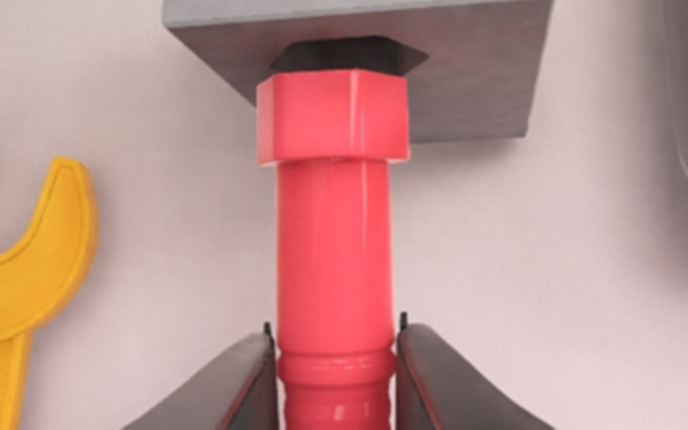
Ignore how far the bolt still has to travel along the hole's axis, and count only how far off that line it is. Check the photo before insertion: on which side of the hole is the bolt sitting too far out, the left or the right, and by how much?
The left, 2.6 mm

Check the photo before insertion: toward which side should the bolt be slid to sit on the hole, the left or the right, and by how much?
The right, 2.6 mm

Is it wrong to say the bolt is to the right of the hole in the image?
Yes

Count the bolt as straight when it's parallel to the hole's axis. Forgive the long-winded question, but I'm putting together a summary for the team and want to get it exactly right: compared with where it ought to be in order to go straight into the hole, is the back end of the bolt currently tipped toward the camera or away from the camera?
Away

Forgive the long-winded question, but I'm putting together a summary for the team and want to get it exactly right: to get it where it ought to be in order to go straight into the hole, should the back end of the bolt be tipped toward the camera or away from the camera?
Toward

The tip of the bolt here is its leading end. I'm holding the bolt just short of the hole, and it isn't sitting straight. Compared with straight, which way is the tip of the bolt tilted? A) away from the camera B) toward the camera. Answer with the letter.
B

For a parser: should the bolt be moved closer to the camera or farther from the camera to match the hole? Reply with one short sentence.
It should be moved farther from the camera.
